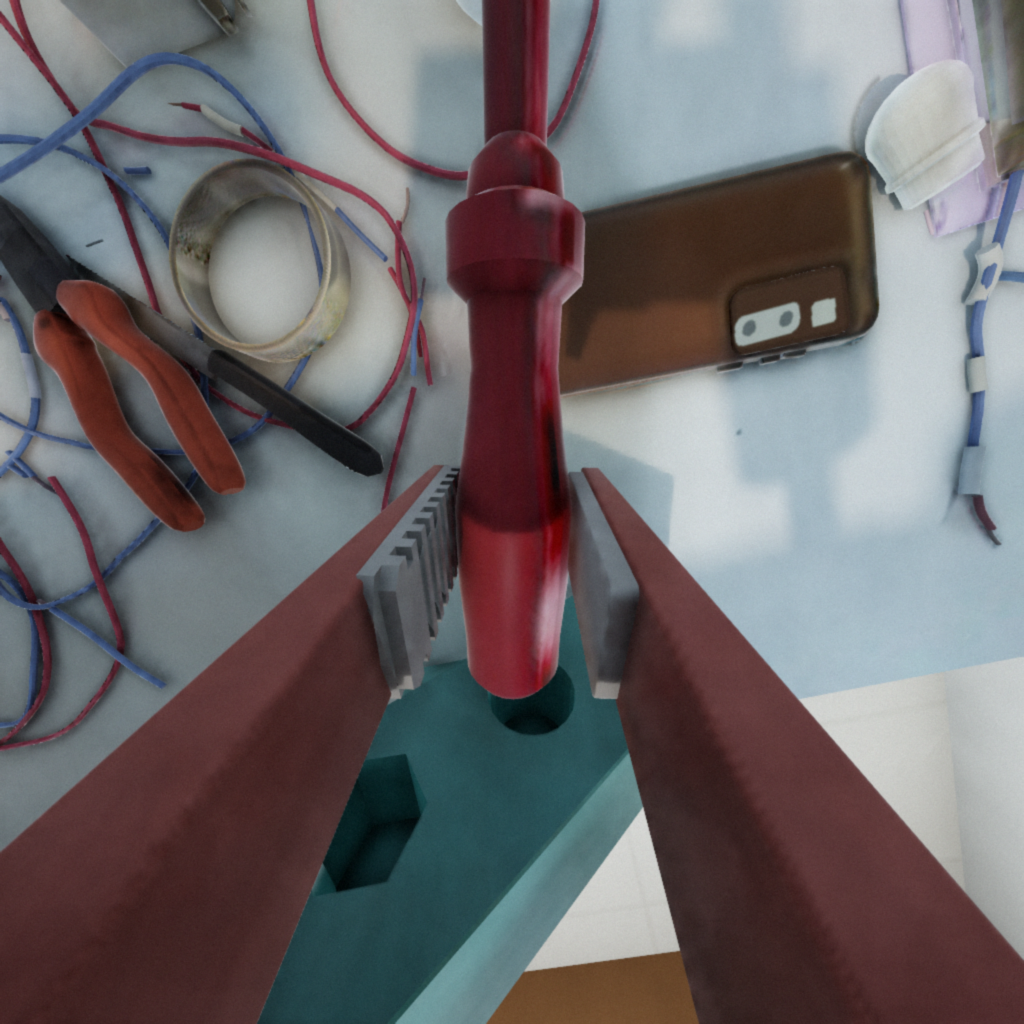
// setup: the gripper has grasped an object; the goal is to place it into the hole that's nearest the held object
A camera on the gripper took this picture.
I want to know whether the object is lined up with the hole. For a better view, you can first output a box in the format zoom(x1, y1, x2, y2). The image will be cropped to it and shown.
zoom(110, 370, 720, 980)
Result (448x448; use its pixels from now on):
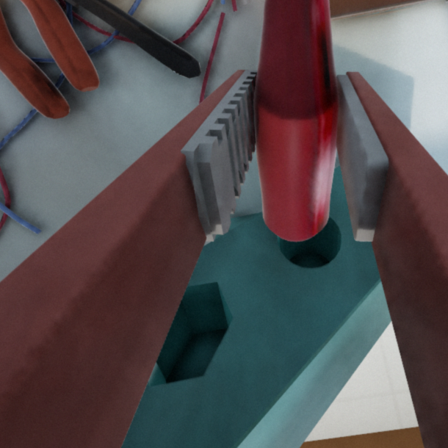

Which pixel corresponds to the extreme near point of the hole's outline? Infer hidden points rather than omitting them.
(310, 268)

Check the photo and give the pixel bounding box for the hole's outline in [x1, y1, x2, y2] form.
[277, 209, 341, 268]

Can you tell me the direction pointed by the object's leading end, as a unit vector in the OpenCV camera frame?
[0.00, 0.94, 0.33]

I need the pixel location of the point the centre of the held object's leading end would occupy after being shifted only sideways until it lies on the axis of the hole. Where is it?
(309, 208)

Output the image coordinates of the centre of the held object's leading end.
(295, 220)

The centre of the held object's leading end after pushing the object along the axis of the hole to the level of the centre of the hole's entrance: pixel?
(296, 248)

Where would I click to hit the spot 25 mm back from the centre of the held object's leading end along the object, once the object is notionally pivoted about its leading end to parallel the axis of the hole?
(294, 162)

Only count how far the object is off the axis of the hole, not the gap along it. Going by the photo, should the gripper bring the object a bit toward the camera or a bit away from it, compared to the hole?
A bit away from the camera, 5.4 mm.

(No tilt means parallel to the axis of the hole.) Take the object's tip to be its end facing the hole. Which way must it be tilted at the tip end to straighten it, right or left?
right

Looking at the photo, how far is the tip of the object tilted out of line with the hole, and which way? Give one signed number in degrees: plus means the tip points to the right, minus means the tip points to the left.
-1.5°

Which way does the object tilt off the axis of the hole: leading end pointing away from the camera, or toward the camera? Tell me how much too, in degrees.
3.7° toward

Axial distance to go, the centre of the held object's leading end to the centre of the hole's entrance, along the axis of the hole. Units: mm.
14.1 mm

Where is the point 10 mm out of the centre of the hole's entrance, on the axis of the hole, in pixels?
(309, 216)

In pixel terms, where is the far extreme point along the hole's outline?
(308, 209)

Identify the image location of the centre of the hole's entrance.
(309, 235)
